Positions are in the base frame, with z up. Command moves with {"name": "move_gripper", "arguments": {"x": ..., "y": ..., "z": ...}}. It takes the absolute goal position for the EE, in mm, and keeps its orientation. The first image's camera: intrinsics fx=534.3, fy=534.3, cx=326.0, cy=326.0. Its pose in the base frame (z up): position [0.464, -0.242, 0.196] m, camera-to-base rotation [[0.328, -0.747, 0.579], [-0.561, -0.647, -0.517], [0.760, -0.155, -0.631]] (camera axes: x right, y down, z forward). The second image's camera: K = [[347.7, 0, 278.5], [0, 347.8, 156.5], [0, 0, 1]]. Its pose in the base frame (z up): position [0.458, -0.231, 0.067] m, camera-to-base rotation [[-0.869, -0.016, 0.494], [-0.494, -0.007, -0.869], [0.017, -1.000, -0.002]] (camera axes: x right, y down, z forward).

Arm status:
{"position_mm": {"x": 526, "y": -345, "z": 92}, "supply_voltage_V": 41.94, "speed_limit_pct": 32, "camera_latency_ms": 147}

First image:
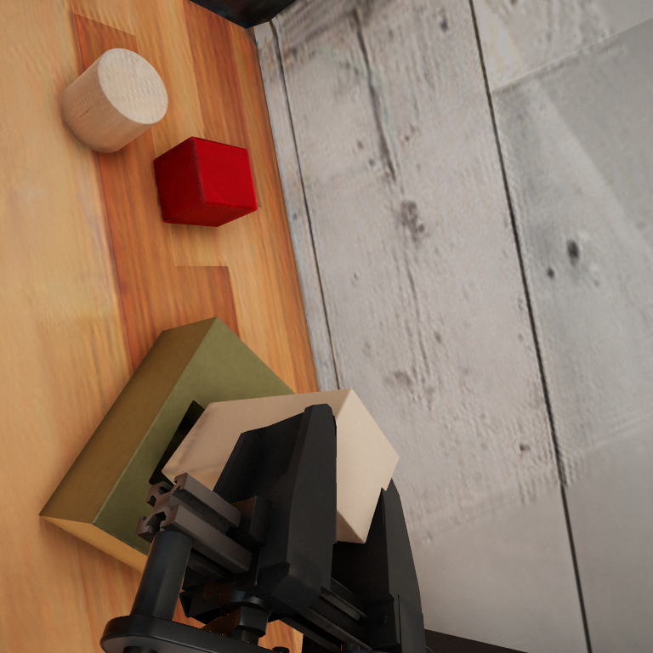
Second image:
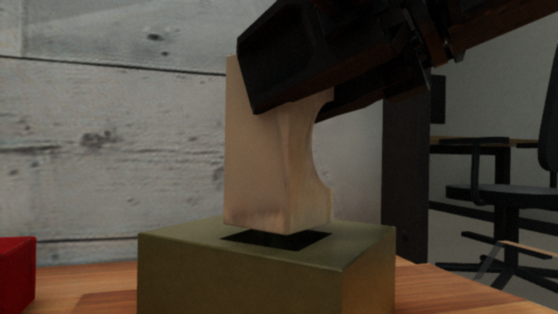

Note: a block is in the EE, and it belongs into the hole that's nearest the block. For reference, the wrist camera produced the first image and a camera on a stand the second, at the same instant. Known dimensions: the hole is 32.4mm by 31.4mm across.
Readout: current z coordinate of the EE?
92 mm
